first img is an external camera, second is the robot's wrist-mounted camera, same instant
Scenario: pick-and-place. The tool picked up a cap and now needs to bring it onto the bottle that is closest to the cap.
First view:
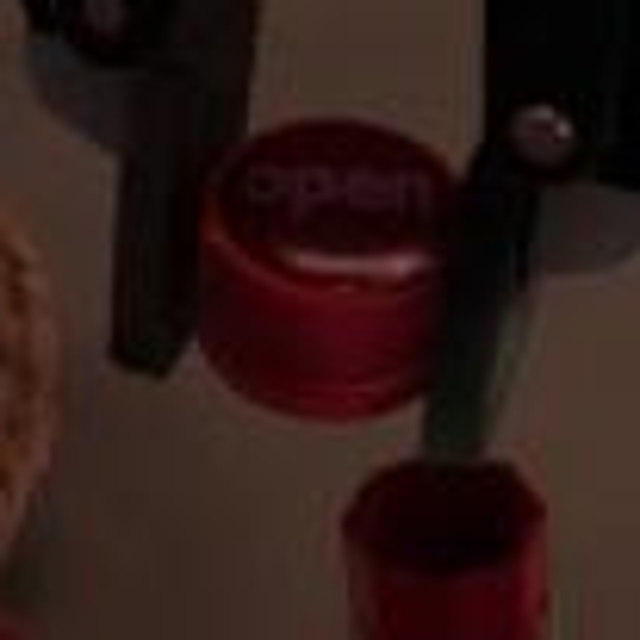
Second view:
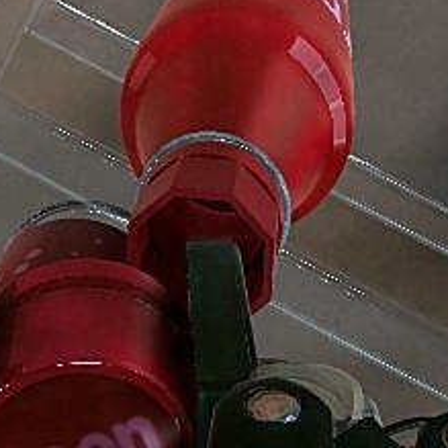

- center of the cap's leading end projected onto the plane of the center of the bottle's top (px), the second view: (123, 261)
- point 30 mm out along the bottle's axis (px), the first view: (432, 302)
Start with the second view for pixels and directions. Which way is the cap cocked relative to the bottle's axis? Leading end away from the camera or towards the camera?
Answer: towards
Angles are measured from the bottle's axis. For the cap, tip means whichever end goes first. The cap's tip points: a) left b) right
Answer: a
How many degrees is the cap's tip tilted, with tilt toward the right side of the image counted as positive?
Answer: -13°
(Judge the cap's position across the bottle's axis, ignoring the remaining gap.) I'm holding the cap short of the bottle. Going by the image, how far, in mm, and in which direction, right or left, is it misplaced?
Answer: 10.9 mm, left
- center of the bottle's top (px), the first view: (443, 515)
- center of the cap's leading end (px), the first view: (328, 317)
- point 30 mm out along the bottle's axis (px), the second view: (170, 375)
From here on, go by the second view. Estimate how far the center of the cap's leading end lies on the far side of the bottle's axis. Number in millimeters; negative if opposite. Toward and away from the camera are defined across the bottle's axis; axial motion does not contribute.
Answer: 4.3
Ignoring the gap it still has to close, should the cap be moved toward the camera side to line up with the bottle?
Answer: Yes
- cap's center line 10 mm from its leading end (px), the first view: (333, 251)
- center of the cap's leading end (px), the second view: (85, 358)
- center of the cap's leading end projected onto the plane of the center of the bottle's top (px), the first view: (346, 502)
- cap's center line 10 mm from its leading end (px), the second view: (82, 416)
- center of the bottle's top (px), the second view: (198, 261)
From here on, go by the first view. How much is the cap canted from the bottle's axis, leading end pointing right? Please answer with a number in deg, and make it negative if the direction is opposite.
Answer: -7
